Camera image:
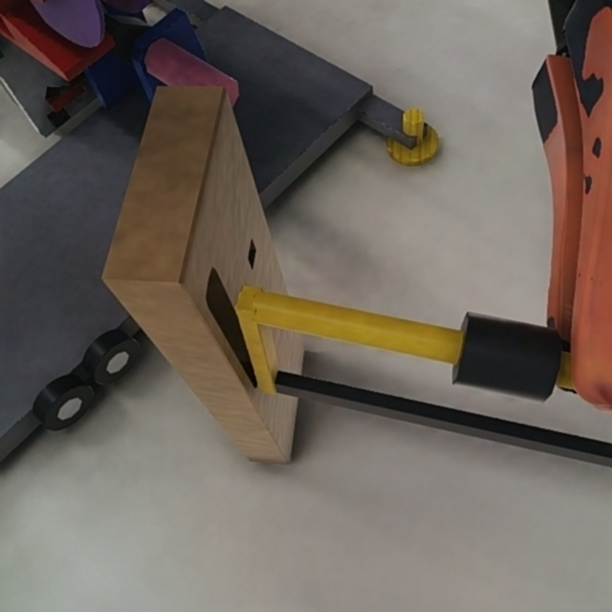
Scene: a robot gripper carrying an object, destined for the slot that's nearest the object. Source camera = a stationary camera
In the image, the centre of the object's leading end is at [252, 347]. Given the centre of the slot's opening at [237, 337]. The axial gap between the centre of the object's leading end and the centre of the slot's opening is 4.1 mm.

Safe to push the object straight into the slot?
No. Swing the object's rear end 8 degrees up in the image, pivoting on its leading end. Move the object 2 mm up in the image. Then slide it straight in.
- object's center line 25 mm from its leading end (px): [353, 368]
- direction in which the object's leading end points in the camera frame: [-0.97, -0.20, 0.13]
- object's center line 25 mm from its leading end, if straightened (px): [355, 353]
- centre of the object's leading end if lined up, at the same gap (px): [253, 338]
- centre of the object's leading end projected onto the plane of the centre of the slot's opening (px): [236, 345]
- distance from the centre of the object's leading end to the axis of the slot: 2 mm
